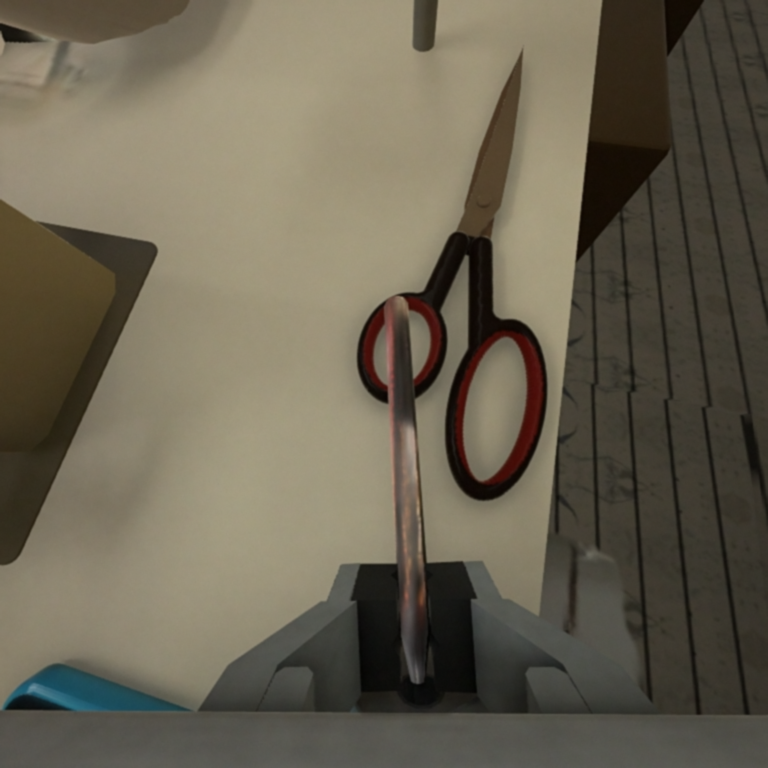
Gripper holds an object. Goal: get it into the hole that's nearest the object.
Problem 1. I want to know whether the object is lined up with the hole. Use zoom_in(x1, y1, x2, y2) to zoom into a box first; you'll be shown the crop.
zoom_in(320, 528, 560, 768)
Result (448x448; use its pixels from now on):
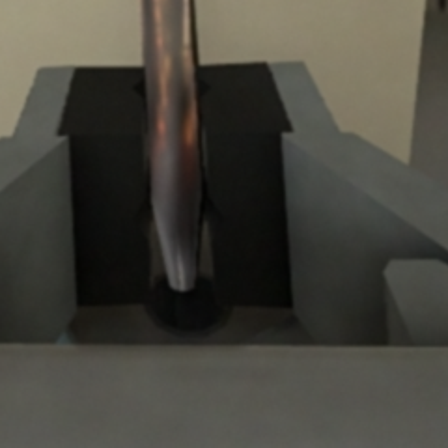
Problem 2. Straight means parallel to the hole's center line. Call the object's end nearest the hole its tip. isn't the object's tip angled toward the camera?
yes
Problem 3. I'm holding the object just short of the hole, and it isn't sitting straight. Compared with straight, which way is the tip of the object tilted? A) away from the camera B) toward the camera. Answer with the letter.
B
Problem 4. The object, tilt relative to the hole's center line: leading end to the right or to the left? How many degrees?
0.1° right
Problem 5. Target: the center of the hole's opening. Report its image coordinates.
(186,300)
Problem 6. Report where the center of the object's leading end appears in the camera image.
(183,283)
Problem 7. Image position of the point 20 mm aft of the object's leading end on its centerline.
(171,94)
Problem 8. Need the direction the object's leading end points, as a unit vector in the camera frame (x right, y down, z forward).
[0.04, 0.93, -0.36]
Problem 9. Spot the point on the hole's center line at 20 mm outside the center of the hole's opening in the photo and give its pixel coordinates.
(175,115)
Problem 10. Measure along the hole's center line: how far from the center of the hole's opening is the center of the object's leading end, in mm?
1.5 mm
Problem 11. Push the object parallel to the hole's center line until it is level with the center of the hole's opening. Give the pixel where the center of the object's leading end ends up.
(184,298)
